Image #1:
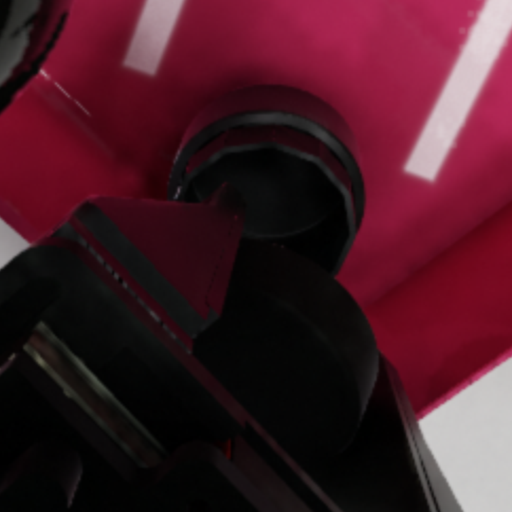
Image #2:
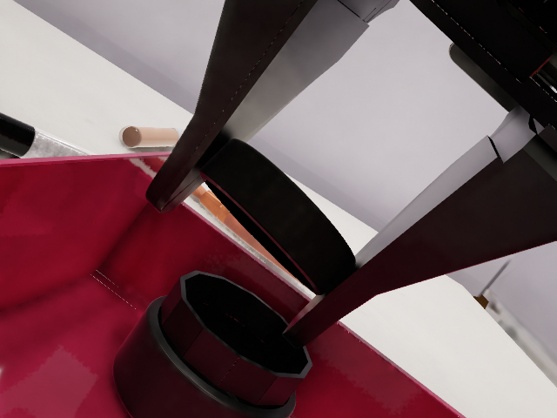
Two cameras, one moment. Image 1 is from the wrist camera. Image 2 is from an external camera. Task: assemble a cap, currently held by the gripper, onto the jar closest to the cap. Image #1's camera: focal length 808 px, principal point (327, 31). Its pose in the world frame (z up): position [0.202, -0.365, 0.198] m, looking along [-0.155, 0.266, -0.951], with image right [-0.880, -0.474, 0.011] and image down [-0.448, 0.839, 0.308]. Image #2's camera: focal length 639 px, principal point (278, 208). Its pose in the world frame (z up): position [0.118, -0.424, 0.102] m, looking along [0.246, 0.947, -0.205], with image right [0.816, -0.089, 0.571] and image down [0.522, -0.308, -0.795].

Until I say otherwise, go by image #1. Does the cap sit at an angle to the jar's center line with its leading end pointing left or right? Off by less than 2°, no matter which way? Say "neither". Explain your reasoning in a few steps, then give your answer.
Leading end at (268, 330)
10 mm back along its center line: (248, 367)
If it were straight, that would be at (265, 364)
The difference has a component of 16.8 px left
At about 5.15 px/mm, that's 16.8 / 5.15 = 3.3 mm
Its tail end leans asin(3.3 / 10) = 19° that way, so its leading end points right
Answer: Right
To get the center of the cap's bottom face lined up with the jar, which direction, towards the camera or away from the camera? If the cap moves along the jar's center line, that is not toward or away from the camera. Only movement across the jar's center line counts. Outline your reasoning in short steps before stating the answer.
Image #1: leading end at (268, 330), jar at (263, 226)
Image #2: leading end at (258, 235), jar at (247, 321)
Let g be the gap along the axis, d the offset away from image #1's camera, and s the offset to the right in image #1
s ≈ 3.4 mm
In image #1 it looks 20.7 mm out along the axis: 0.52 g + 0.85 d - 0.02 s = 20.7
In image #2 it looks 19.8 mm out along the axis: 0.93 g + 0.28 d - 0.24 s = 19.8
Solving: g = 18.2 mm, d = 13.3 mm
Answer: Towards
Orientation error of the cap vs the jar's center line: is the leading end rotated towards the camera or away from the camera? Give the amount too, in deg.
Towards, 10°
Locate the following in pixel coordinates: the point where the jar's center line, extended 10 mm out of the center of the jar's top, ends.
(260, 251)
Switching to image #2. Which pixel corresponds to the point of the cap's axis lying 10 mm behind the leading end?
(285, 209)
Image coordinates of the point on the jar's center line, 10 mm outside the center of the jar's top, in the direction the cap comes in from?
(269, 291)
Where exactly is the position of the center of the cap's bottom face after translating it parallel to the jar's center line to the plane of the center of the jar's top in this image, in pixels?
(221, 288)
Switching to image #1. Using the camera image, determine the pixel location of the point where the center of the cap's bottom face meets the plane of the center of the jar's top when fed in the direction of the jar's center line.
(273, 277)
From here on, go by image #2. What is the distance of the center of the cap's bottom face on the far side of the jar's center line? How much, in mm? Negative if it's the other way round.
8.2
